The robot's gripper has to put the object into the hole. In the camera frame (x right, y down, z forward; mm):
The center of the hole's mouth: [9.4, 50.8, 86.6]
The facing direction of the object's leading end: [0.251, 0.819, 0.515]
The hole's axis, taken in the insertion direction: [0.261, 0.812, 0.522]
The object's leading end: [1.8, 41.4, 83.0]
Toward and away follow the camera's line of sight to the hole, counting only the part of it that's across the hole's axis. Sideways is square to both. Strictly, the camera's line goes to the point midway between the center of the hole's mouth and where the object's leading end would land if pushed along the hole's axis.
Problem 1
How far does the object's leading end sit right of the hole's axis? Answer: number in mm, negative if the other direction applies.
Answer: -3.8
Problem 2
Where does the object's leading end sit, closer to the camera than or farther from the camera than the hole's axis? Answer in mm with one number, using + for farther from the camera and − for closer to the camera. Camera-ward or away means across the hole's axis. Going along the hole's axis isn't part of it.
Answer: 3.5
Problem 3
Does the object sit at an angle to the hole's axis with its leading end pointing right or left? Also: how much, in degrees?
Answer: 1 degree left
